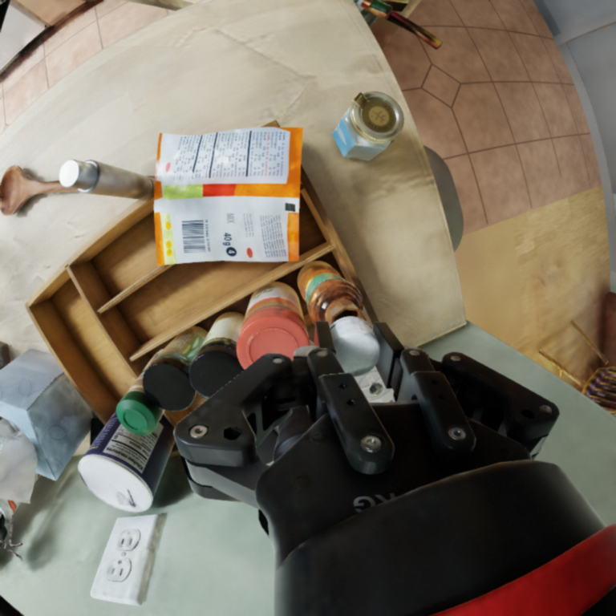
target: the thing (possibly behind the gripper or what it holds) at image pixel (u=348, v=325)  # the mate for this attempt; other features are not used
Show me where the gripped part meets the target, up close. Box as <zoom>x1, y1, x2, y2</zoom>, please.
<zoom>300, 290, 400, 390</zoom>
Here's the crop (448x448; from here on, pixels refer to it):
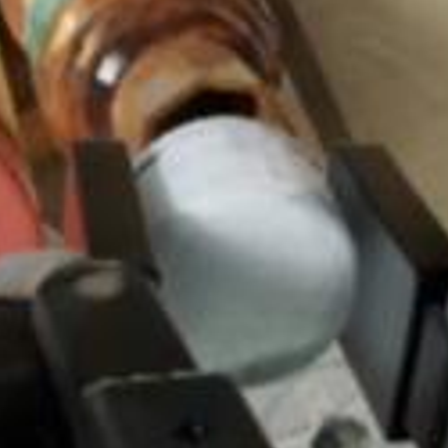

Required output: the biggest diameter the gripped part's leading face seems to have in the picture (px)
227 px

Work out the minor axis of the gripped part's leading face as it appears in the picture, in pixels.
205 px

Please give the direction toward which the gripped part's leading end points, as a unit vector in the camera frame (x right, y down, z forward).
[-0.04, -0.28, 0.96]

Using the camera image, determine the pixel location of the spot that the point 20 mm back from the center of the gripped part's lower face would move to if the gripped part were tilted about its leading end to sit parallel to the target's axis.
(259, 289)

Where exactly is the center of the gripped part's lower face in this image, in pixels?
(220, 224)

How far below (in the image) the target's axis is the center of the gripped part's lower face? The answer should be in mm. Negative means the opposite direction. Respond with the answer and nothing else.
3

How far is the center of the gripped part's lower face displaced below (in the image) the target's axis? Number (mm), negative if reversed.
3

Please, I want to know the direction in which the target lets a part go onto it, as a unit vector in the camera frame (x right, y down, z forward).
[-0.10, -0.28, 0.95]

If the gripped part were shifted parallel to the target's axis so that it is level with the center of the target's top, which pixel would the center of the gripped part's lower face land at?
(190, 175)

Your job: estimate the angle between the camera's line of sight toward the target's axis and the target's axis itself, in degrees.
24°

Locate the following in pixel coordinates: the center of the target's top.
(217, 156)

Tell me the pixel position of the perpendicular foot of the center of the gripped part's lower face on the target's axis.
(250, 204)

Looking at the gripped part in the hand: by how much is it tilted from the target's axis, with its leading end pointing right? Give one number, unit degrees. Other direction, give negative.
4

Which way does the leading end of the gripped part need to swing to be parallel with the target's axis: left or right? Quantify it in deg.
Left, 4°

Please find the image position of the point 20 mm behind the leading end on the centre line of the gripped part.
(248, 290)
